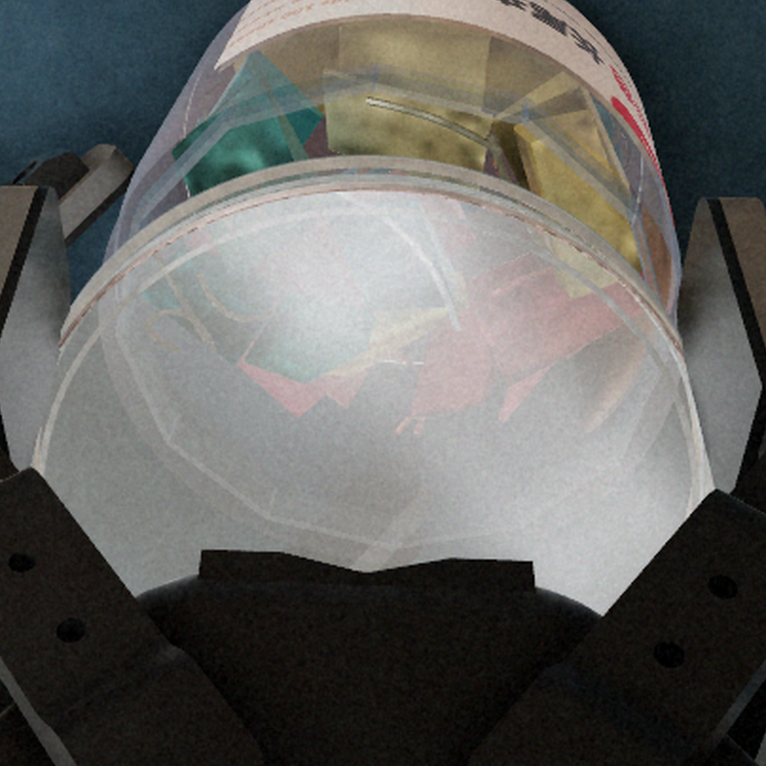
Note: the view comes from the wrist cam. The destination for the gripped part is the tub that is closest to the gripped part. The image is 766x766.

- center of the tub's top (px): (383, 338)
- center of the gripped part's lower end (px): (362, 476)
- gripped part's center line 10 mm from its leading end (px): (363, 512)
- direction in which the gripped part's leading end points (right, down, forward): [0.05, -0.38, 0.92]
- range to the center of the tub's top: 22.6 cm
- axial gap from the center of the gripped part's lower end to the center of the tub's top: 31.2 mm
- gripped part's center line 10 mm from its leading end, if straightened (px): (356, 521)
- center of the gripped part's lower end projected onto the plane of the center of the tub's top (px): (379, 357)
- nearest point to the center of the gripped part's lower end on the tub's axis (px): (367, 456)

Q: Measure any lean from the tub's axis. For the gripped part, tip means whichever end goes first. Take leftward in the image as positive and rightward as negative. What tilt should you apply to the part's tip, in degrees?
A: -5.2°

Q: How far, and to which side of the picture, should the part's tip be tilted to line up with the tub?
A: 5.2° to the right

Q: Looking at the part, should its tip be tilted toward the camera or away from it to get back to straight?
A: toward

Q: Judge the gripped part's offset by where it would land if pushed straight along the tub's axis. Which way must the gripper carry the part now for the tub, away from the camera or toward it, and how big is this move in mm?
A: Toward the camera, 3.9 mm.

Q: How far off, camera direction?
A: 3.9 mm too far from the camera.
